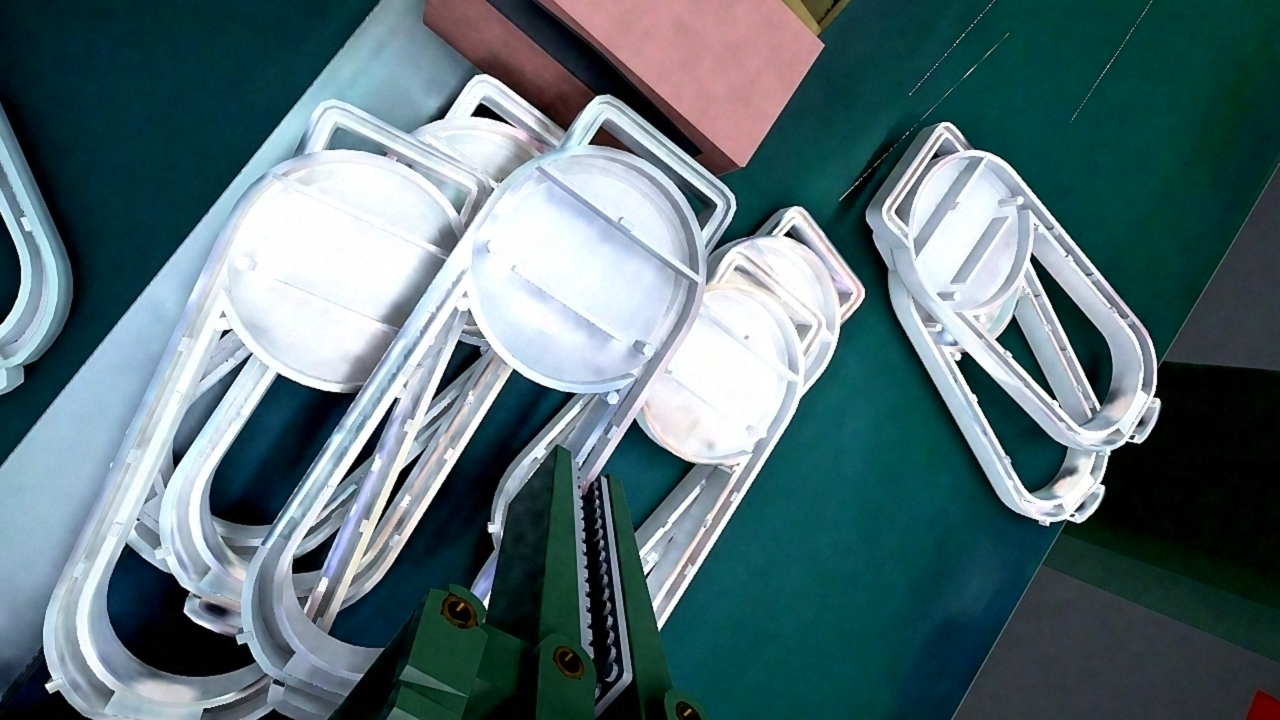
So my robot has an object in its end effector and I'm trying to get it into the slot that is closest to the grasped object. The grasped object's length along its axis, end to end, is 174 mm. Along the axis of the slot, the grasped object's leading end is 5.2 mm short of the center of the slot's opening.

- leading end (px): (669,147)
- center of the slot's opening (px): (584,62)
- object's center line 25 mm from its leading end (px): (618,225)
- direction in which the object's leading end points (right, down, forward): [0.54, -0.84, 0.03]
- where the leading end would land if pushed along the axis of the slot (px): (679,132)

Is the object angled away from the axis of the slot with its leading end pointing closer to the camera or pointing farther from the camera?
closer

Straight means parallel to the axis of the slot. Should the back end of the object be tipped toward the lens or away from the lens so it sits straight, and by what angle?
Toward the lens, 5°

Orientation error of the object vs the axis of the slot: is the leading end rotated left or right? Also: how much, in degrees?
1° left

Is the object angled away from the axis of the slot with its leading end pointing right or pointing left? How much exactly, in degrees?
1° left
